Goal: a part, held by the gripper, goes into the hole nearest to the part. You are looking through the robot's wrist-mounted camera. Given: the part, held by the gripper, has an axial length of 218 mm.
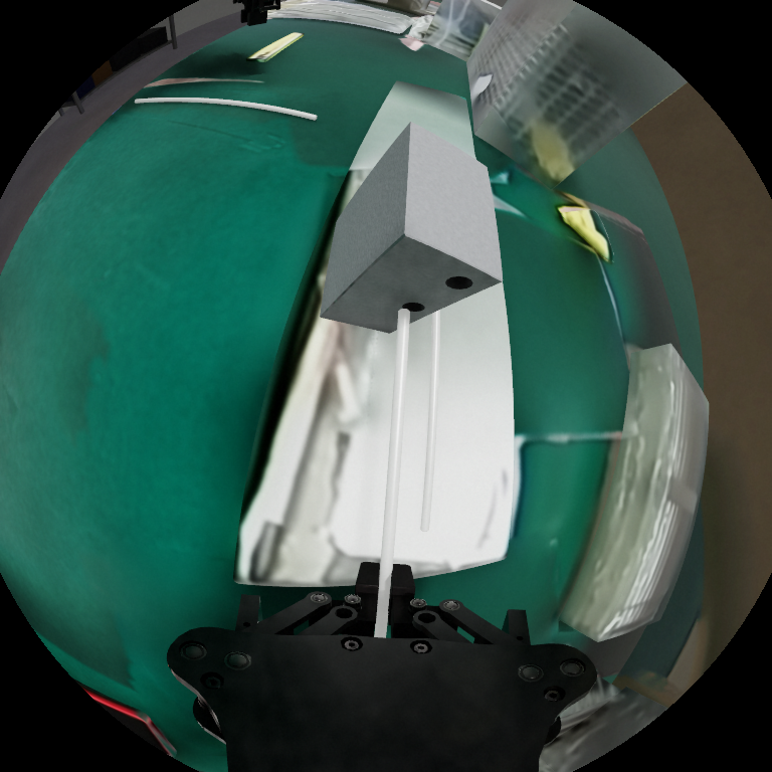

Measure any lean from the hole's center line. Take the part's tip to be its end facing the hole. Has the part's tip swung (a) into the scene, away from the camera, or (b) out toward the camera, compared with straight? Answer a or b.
a
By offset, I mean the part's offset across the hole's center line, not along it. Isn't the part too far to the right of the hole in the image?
No
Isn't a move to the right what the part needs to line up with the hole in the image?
Yes
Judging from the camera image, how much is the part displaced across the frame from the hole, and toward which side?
3.7 mm toward the left
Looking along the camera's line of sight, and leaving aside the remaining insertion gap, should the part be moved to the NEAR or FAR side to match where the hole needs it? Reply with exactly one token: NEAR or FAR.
FAR
